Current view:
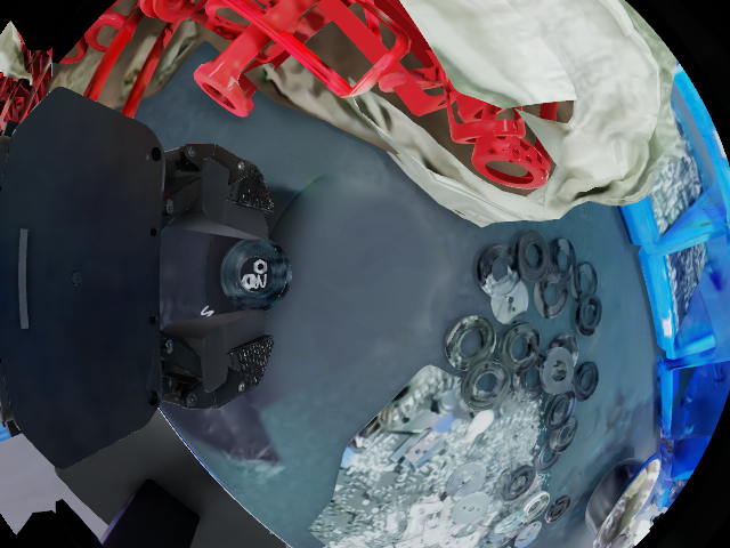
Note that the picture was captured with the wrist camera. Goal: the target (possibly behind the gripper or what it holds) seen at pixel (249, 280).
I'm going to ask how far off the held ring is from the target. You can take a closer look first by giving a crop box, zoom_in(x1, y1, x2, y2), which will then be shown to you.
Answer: zoom_in(190, 210, 310, 330)
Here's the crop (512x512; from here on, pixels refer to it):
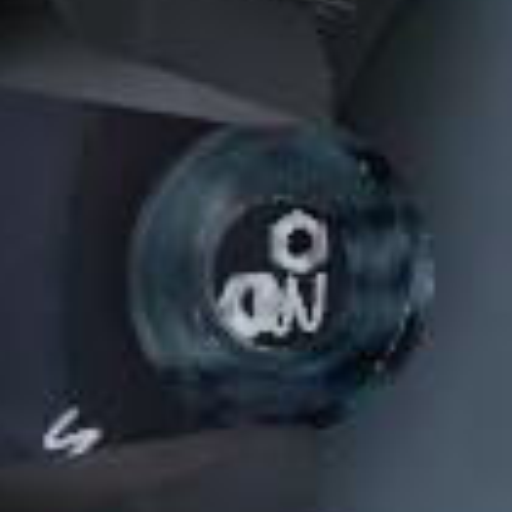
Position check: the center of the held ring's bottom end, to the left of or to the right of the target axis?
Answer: Right
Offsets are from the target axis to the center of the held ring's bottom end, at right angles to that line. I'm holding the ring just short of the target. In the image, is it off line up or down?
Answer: up
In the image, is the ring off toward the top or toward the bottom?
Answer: Top
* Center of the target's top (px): (250, 301)
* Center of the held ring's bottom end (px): (283, 275)
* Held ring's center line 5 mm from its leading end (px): (275, 274)
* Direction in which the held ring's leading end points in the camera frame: [-0.13, 0.02, 0.99]
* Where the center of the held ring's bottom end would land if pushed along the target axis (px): (286, 275)
